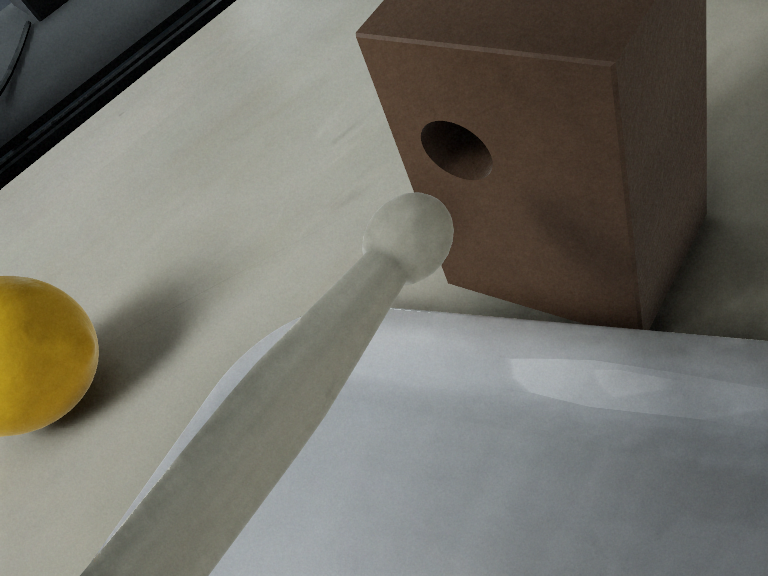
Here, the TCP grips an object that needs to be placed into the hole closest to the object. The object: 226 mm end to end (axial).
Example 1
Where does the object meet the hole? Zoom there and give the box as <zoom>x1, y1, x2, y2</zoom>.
<zoom>200, 20, 630, 450</zoom>
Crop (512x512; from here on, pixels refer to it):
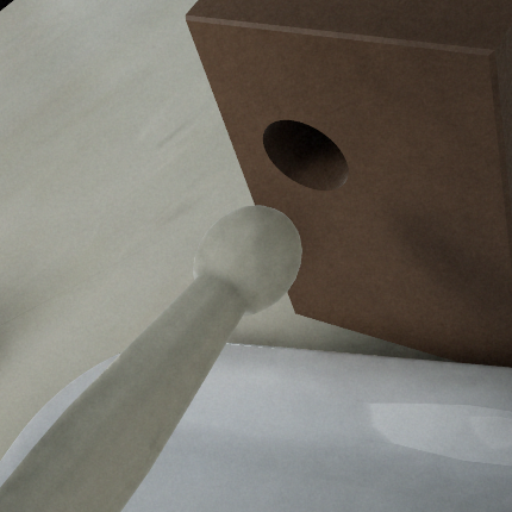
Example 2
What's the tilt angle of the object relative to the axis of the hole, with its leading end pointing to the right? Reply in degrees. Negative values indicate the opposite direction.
2.4
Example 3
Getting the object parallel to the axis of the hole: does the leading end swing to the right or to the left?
left
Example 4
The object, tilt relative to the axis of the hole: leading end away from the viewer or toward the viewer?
away
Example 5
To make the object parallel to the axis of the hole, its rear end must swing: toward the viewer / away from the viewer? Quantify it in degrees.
2.2° away
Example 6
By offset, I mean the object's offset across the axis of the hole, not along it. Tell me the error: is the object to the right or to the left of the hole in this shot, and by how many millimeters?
To the right, 2.5 millimeters
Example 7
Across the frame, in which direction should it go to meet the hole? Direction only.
left
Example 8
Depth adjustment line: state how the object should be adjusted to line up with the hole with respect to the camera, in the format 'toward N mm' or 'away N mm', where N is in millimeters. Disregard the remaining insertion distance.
away 3.6 mm
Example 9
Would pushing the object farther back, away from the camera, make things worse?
No
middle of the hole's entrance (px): (304, 156)
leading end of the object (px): (279, 219)
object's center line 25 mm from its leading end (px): (190, 334)
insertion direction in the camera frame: [0.52, -0.74, 0.42]
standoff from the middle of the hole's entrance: 14.9 mm
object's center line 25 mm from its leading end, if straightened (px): (194, 341)
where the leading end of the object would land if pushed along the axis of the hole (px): (325, 154)
